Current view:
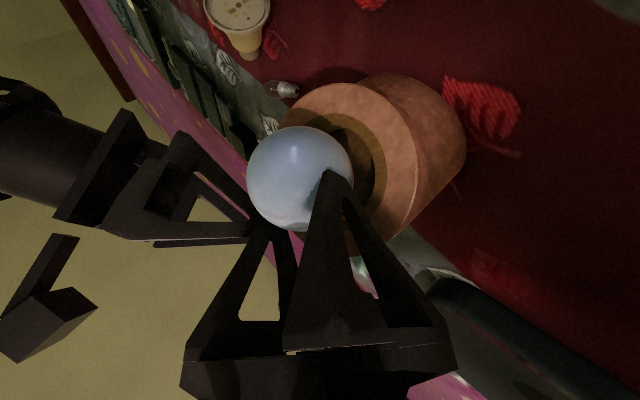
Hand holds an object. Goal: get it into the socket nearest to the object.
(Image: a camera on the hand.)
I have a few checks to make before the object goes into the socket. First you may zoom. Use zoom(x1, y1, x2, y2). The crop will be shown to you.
zoom(210, 80, 420, 290)
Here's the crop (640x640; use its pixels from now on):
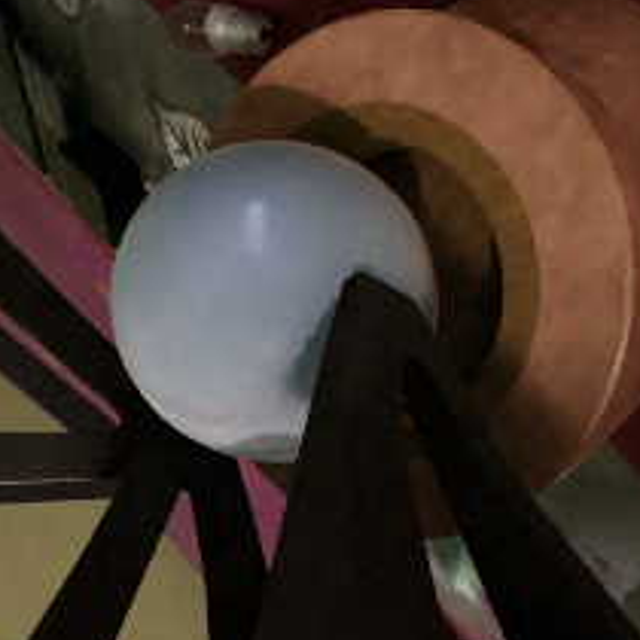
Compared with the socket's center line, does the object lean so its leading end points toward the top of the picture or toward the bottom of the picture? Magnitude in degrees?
up, 1°
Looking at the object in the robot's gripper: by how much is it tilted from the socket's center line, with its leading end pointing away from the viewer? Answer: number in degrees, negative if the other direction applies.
0
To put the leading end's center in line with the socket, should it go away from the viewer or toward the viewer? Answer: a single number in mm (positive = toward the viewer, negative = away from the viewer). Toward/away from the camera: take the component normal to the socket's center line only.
+5.5
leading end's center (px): [314, 297]
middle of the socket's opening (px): [363, 287]
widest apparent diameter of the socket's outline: 293 px
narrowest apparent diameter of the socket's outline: 250 px
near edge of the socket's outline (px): [503, 273]
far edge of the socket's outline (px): [251, 298]
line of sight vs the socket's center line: 33°
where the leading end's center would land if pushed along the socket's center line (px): [342, 294]
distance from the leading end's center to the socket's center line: 5.6 mm
